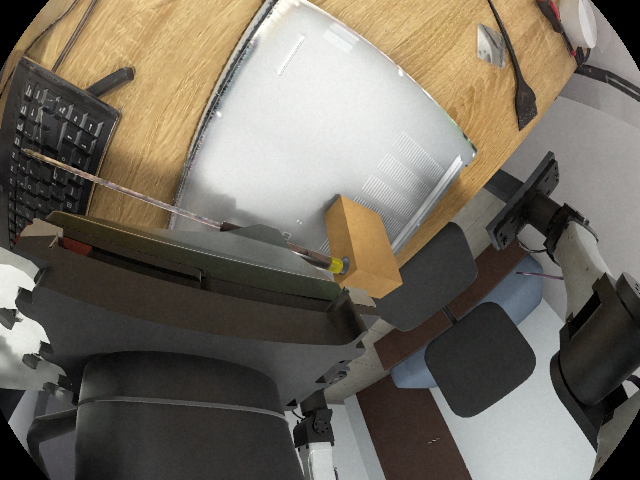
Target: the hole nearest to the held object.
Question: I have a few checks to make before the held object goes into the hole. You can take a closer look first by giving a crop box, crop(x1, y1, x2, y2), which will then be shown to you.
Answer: crop(270, 230, 370, 330)
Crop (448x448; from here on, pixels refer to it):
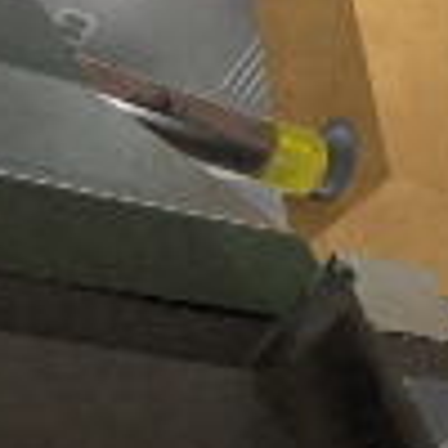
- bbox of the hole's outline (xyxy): [309, 126, 353, 194]
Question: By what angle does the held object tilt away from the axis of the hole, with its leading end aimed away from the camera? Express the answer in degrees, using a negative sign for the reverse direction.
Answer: +1
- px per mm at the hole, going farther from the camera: 3.4
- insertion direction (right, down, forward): [0.84, 0.30, 0.46]
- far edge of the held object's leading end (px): [296, 161]
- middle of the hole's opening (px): [330, 160]
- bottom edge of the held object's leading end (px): [302, 196]
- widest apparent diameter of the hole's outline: 71 px
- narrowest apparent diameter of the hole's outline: 40 px
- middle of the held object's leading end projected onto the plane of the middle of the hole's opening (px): [338, 174]
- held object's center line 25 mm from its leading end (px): [179, 122]
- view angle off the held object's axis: 55 degrees
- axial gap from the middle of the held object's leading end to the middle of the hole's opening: 5.2 mm
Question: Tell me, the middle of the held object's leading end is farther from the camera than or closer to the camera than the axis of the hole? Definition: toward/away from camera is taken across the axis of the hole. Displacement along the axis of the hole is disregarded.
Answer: closer
